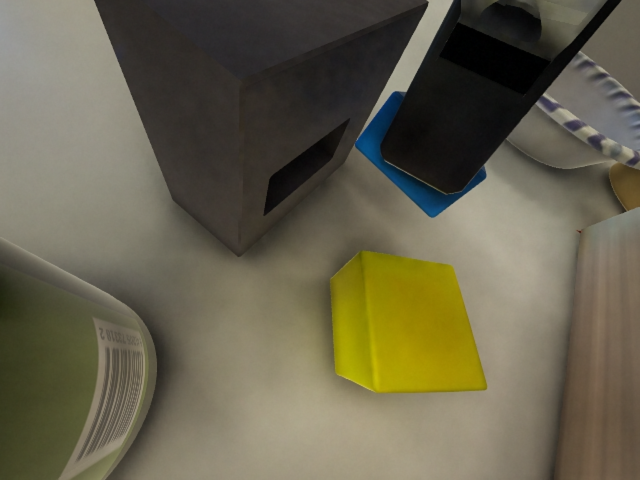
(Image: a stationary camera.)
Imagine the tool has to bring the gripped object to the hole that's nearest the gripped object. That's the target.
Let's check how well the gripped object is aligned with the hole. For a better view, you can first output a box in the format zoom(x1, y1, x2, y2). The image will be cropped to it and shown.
zoom(210, 0, 530, 320)
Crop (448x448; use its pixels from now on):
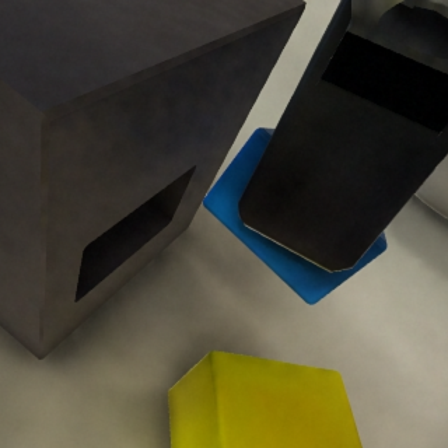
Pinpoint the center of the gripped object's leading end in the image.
(249, 160)
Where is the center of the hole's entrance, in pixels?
(137, 232)
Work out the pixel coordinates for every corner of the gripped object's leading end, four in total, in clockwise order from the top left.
(257, 124), (290, 126), (244, 183), (198, 204)
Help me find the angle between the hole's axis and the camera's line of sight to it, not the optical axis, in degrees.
74°
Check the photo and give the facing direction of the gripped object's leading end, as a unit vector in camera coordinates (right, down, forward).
[-0.72, -0.69, 0.02]
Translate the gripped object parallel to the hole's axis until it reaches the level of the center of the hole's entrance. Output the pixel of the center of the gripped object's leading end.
(216, 134)
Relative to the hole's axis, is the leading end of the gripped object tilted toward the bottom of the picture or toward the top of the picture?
up
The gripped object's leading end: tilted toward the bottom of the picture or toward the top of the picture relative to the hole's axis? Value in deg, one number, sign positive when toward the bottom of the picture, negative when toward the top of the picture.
-4
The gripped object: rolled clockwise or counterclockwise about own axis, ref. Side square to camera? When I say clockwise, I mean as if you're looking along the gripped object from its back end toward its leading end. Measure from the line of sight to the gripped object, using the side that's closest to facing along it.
counterclockwise
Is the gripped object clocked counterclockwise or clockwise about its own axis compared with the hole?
clockwise
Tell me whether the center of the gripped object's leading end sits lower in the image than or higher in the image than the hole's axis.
higher
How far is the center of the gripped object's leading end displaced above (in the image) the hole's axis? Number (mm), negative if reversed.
26.0
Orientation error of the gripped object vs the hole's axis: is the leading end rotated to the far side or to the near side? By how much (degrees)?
near side, 1°
